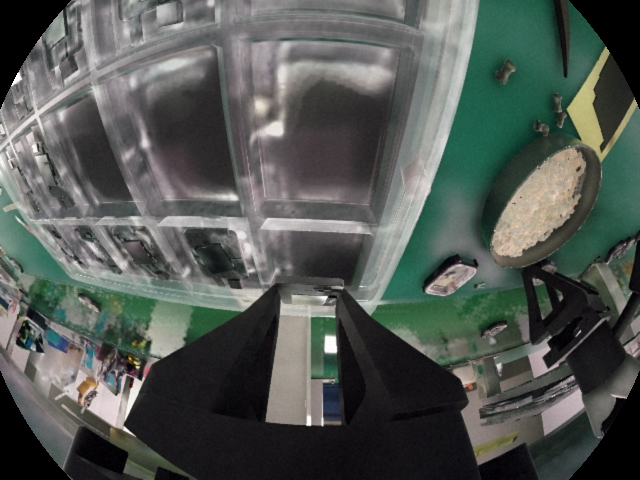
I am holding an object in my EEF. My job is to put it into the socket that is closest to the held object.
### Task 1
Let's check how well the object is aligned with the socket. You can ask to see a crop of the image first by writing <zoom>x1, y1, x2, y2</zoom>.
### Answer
<zoom>200, 130, 420, 350</zoom>
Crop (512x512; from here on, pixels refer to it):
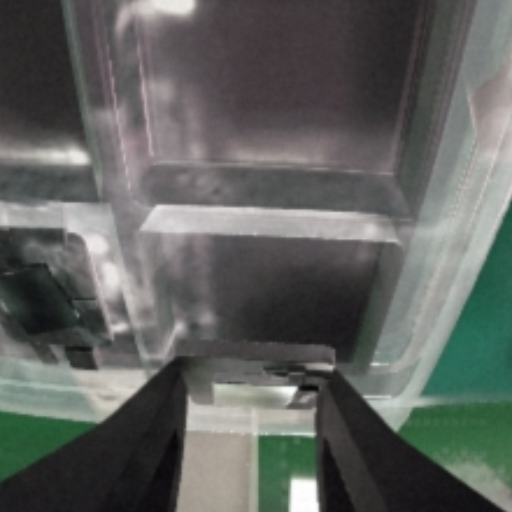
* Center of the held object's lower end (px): (253, 372)
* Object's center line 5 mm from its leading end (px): (252, 395)
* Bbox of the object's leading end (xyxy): [172, 337, 336, 397]
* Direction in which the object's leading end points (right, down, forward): [0.03, -0.88, 0.48]
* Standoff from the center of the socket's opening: 5.7 mm
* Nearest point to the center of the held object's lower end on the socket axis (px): (266, 368)
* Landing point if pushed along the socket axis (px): (254, 349)

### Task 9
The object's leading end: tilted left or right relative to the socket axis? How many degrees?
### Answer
Right, 0.7°

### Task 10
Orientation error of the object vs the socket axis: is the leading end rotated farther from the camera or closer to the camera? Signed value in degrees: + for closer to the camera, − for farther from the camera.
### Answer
14.5

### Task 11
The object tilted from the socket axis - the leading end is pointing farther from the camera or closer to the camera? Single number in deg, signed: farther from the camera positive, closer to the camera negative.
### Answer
-14.5

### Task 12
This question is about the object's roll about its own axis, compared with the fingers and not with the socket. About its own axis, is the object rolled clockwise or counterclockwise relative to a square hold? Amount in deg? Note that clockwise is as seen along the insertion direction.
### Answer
Counterclockwise, 0.9°
